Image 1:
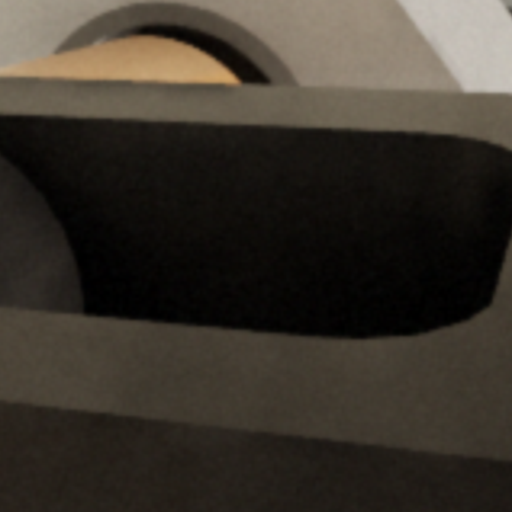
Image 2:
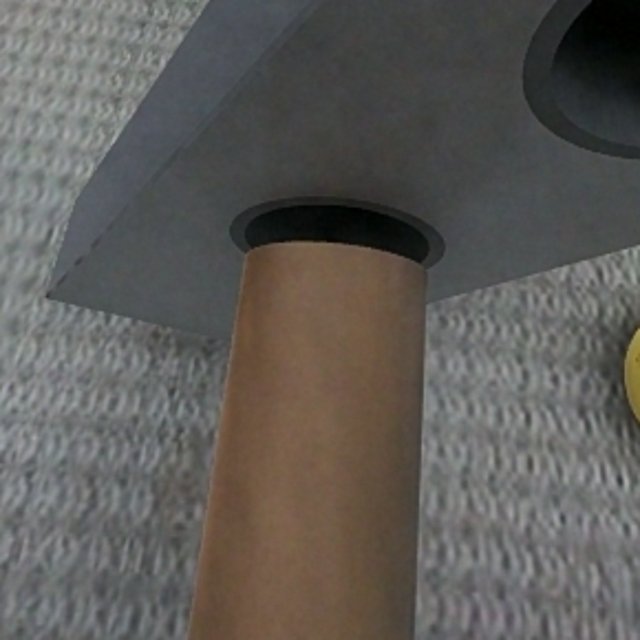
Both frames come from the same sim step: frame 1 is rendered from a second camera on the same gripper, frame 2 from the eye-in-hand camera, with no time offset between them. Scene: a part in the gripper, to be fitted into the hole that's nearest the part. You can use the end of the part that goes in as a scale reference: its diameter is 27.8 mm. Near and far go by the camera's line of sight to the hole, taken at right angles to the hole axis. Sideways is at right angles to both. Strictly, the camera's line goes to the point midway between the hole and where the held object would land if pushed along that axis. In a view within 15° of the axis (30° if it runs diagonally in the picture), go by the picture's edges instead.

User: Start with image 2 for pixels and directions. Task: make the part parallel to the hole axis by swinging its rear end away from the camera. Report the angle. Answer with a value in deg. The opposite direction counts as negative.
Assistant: -6.5

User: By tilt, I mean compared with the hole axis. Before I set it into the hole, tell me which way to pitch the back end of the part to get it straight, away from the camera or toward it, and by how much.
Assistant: Toward the camera by 6.5°

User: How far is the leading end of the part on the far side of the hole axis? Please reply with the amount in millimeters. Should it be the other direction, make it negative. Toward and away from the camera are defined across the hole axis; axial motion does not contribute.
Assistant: -0.1
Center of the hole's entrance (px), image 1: [167, 159]
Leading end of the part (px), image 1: [153, 169]
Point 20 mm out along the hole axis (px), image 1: [85, 208]
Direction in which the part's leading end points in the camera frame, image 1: [0.60, -0.15, 0.78]
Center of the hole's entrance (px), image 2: [335, 245]
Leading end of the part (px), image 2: [335, 267]
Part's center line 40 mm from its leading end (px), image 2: [307, 569]
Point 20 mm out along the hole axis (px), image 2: [323, 377]
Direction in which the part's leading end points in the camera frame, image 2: [0.10, -0.93, 0.34]
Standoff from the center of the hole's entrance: 3.6 mm
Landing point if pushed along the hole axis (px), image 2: [337, 245]
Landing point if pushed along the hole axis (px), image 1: [167, 161]
